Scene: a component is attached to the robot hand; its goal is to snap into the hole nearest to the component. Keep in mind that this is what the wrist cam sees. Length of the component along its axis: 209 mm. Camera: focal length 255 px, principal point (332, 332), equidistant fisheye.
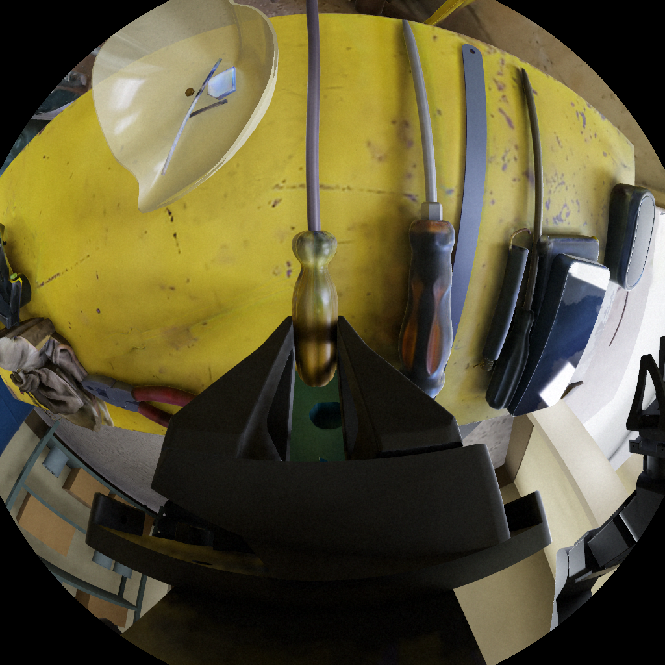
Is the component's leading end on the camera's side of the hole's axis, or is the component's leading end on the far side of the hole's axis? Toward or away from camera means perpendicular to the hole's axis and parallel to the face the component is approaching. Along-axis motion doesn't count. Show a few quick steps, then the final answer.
Leading end at (317, 380), hole at (328, 414)
Gap along the axis ≈ 29.0 mm
Pushed straight in, it lands at (319, 418)
Its miss has a component of 3.9 px towards the camera
Scale that way ≈ 1.28 px/mm
Offset = 3.9 / 1.28 = 3.0 mm
Answer: Camera's side

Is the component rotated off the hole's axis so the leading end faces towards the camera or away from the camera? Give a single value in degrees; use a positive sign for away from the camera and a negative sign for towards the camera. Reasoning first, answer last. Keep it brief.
If it were straight, the component would be seen about 49° from end-on
It's seen about 53° from end-on
Its tail end leans 53 - 49 = 4° away from the camera, so its leading end points towards the camera
Answer: -4

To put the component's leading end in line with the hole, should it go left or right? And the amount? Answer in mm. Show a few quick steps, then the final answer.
Leading end at (317, 380), hole at (328, 414)
Gap along the axis ≈ 29.0 mm
Pushed straight in, it lands at (319, 418)
Its miss has a component of 9.4 px left
Scale that way ≈ 1.73 px/mm
Offset = 9.4 / 1.73 = 5.4 mm
Answer: 5.4 mm right
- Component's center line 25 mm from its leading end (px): (314, 336)
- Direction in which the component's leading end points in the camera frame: [0.01, 0.90, 0.44]
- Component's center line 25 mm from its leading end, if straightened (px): (314, 338)
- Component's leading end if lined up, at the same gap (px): (327, 376)
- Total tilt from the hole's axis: 4 degrees
